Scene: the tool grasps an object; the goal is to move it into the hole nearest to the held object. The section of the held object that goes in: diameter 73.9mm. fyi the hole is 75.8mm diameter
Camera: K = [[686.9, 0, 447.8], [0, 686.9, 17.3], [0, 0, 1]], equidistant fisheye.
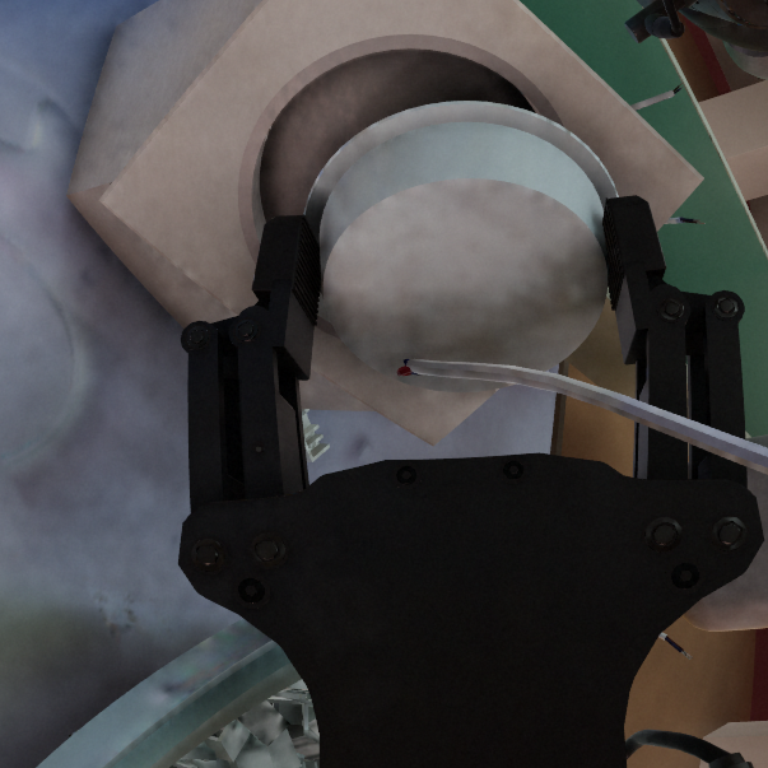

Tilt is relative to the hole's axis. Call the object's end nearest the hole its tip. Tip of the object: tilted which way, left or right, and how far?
8° to the right

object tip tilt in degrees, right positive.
8

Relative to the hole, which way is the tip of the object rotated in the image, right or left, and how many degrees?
Right, 8 degrees

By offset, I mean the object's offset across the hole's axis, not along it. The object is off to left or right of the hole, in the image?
Right

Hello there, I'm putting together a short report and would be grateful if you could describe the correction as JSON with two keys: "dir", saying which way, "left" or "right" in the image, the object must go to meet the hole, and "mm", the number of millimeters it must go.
{"dir": "left", "mm": 10.0}

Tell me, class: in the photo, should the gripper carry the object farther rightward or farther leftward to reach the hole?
It should carry it farther leftward.

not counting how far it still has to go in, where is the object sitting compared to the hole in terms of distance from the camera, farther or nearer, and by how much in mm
farther, 8.7 mm

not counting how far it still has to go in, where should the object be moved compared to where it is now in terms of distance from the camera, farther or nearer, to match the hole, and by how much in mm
nearer, 8.7 mm

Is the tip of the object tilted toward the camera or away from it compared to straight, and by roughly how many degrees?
Toward the camera, 11°
